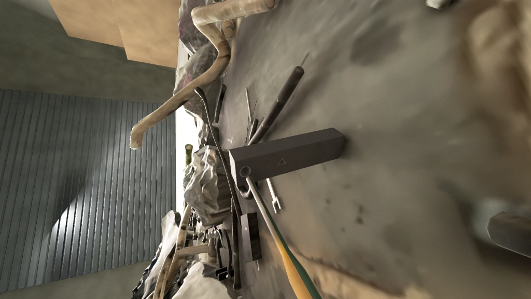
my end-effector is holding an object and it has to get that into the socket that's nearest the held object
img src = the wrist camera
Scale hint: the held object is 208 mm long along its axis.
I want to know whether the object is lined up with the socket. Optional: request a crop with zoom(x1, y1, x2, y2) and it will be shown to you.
zoom(200, 110, 300, 210)
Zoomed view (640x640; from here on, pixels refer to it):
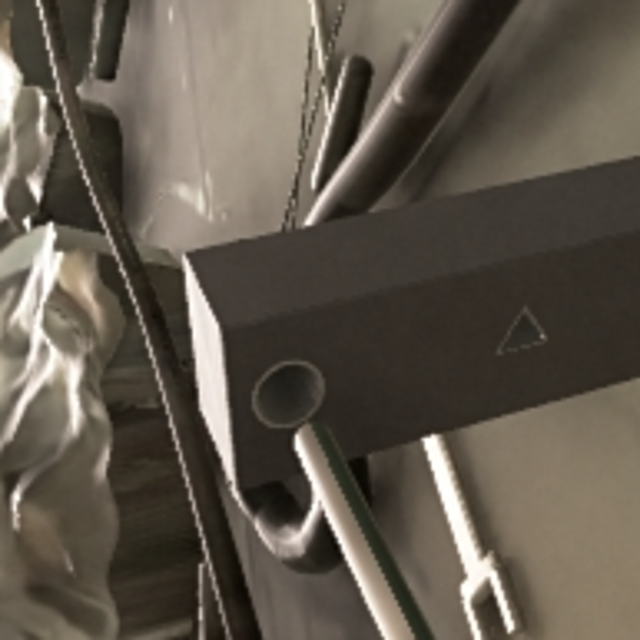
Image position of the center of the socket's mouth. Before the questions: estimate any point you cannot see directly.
(288, 394)
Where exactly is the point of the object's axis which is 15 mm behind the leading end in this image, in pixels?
(362, 533)
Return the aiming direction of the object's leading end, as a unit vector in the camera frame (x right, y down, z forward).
[-0.40, -0.51, 0.76]
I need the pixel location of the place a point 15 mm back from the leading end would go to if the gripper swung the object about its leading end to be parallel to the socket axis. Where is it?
(361, 533)
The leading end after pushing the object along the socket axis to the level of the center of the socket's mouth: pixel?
(276, 368)
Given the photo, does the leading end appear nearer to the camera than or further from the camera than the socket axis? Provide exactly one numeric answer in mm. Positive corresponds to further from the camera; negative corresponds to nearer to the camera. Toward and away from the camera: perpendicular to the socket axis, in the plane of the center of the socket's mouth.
-4.4
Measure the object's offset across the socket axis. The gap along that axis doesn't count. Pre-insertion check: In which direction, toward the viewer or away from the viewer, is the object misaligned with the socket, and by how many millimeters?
Toward the viewer, 4.4 mm
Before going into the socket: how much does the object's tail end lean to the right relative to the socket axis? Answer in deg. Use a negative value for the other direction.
0
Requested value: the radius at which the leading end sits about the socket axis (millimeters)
4.4
